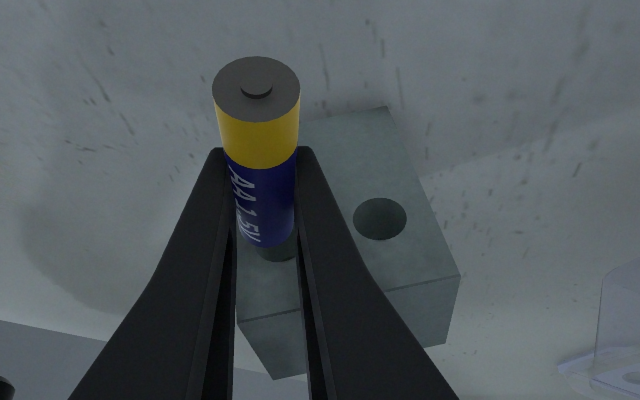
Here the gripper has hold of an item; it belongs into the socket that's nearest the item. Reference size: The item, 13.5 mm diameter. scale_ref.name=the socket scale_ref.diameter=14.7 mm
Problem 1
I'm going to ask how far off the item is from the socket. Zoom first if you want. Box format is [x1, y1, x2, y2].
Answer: [50, 30, 360, 340]
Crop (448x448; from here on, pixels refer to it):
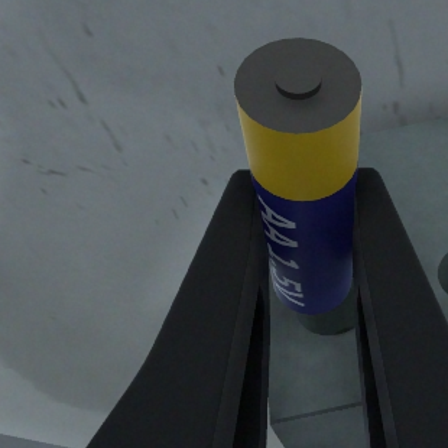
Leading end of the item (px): [312, 279]
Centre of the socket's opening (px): [333, 302]
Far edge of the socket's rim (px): [323, 273]
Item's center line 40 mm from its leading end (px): [302, 133]
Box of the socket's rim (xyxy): [295, 271, 372, 335]
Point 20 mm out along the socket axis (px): [310, 232]
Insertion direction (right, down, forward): [0.13, 0.64, 0.76]
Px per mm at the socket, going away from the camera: 4.2
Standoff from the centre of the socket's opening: 10.4 mm
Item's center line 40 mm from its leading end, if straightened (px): [242, 89]
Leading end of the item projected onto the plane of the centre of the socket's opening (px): [324, 312]

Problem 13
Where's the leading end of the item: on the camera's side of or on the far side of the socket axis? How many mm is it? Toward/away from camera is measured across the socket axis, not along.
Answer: Camera's side, 1.5 mm

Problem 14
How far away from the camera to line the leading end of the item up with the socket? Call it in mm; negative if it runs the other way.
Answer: 1.5

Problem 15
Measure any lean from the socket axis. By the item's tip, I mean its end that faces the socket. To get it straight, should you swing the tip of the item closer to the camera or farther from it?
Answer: closer

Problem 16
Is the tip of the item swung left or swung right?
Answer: It's swung left.

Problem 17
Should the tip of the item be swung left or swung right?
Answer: It should be swung right.
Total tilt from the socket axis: 16°
